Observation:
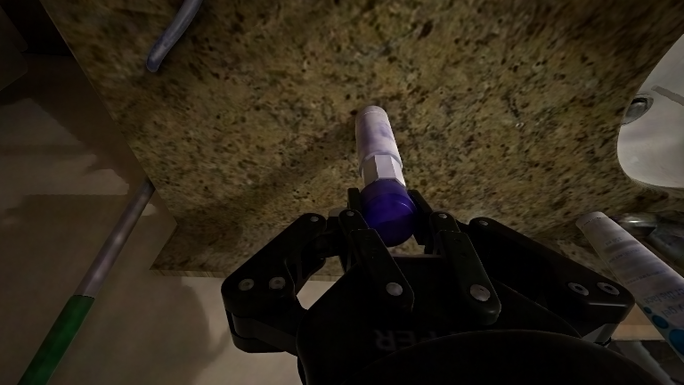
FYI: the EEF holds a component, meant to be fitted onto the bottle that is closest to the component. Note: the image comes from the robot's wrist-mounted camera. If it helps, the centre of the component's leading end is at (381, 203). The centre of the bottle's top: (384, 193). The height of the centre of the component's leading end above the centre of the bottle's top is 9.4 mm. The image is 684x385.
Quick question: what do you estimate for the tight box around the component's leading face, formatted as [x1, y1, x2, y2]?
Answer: [356, 179, 407, 225]
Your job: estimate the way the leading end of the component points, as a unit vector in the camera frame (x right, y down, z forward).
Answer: [-0.02, -0.38, 0.93]
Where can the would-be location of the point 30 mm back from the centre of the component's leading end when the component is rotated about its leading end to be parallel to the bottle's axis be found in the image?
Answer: (388, 238)
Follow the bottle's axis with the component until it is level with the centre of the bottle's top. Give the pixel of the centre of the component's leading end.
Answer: (380, 194)
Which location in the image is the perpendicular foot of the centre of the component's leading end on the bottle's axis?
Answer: (386, 202)
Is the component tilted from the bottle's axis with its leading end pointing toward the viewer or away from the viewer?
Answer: Away
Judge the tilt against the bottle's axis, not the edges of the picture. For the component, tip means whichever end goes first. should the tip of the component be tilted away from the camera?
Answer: no
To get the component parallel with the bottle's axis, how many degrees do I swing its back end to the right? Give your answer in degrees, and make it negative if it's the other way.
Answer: -6
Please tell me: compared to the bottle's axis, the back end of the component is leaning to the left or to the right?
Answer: Right
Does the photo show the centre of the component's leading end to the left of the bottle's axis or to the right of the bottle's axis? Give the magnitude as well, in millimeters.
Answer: Left, 3 mm
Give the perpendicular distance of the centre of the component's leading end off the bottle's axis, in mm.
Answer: 3 mm
